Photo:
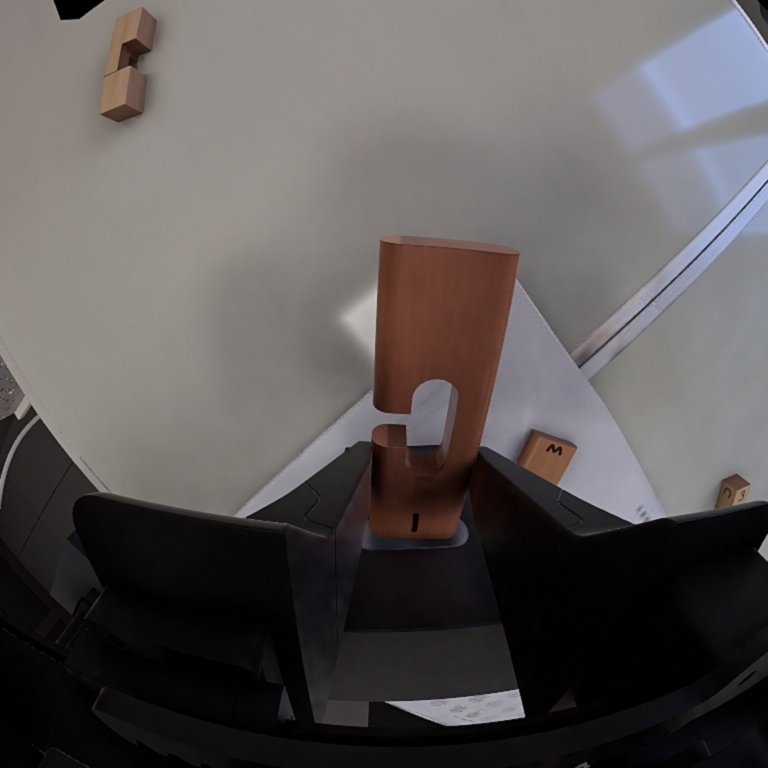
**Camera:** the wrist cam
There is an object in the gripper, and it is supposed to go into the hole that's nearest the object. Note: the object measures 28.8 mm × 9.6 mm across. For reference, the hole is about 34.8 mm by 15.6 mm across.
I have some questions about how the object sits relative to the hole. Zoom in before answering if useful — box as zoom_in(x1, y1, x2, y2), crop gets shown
zoom_in(180, 280, 600, 700)
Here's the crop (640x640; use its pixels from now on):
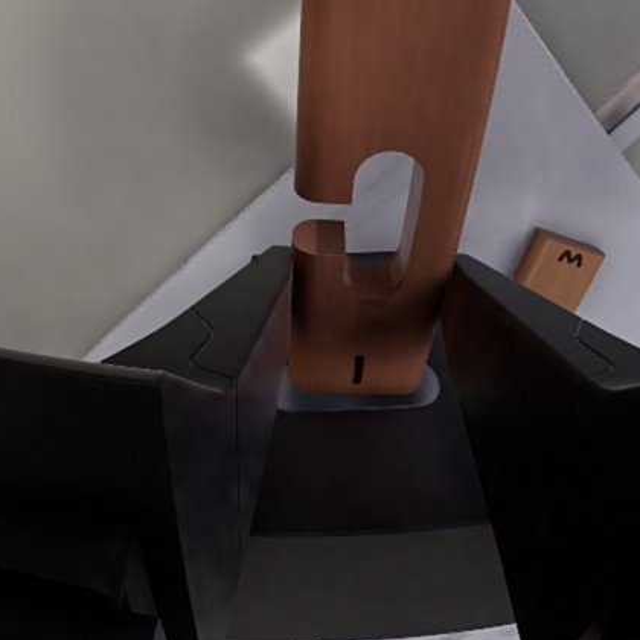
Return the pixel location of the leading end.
(354, 376)
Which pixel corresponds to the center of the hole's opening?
(354, 385)
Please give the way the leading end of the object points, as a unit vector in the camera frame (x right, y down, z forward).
[-0.05, 0.85, 0.53]
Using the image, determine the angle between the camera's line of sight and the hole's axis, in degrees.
51°
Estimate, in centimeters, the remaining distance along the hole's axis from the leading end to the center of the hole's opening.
0.39 cm
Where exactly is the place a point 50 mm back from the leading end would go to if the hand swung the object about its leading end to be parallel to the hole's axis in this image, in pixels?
(353, 154)
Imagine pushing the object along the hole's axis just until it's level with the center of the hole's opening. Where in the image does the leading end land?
(353, 389)
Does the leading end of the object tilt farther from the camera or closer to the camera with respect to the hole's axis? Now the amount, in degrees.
Farther, 15°
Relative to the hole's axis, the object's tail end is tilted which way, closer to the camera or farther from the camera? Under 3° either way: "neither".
Closer
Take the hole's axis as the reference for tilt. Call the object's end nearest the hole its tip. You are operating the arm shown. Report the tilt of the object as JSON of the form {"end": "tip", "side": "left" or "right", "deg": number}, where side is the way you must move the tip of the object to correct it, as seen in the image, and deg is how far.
{"end": "tip", "side": "right", "deg": 5}
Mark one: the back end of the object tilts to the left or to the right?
right
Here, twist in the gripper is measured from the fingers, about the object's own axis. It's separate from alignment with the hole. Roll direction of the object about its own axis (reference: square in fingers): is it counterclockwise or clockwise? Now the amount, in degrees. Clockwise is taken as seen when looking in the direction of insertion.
0°
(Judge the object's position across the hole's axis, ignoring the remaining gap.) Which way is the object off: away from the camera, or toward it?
toward
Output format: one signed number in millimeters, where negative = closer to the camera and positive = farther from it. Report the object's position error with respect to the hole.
-1.6
